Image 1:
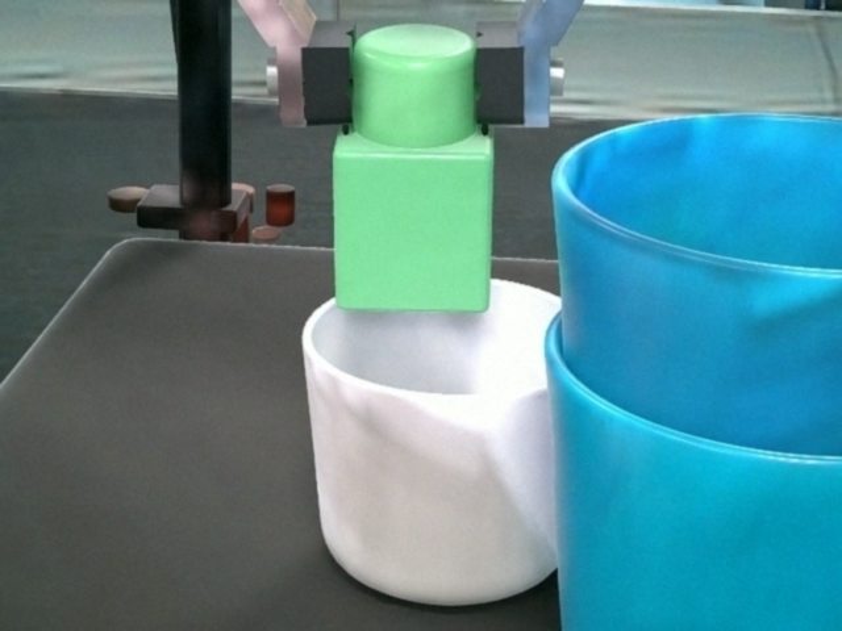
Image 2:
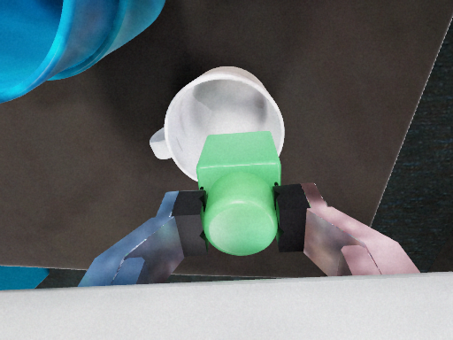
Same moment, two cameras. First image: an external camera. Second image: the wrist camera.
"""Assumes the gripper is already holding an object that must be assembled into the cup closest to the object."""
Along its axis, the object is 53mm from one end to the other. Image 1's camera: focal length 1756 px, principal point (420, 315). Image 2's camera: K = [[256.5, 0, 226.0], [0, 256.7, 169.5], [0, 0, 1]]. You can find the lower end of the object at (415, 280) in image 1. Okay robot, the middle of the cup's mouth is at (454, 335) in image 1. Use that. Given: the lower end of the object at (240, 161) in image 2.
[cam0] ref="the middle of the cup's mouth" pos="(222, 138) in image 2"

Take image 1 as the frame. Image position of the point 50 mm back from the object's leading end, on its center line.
(416, 54)
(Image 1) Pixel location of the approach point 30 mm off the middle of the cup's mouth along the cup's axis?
(458, 198)
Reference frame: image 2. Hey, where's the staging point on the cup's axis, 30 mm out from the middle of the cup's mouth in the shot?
(217, 168)
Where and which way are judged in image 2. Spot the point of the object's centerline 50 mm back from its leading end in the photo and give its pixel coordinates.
(239, 225)
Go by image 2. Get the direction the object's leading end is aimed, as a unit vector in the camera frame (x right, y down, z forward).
[0.05, -0.46, 0.88]
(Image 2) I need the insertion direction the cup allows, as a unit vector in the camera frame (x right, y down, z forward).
[0.06, -0.53, 0.84]
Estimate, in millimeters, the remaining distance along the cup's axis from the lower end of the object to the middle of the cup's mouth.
8.2 mm
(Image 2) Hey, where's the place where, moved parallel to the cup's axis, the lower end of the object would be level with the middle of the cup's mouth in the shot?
(240, 153)
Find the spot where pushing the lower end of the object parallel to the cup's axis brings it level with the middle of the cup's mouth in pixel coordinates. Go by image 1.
(414, 315)
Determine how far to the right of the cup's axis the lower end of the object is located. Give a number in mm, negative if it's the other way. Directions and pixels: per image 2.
10.2
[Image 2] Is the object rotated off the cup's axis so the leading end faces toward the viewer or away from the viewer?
Away
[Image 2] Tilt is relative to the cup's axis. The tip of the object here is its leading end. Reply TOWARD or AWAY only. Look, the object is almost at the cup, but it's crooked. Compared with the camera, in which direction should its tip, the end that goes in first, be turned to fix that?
TOWARD
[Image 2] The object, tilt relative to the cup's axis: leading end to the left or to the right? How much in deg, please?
0 deg
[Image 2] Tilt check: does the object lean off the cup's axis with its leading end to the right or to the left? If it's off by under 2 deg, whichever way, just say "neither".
neither
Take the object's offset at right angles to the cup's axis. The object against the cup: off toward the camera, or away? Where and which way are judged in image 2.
away
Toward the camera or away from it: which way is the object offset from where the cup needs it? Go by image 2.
Away
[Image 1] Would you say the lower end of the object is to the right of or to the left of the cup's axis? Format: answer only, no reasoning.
Left
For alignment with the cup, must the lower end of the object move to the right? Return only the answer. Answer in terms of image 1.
Yes
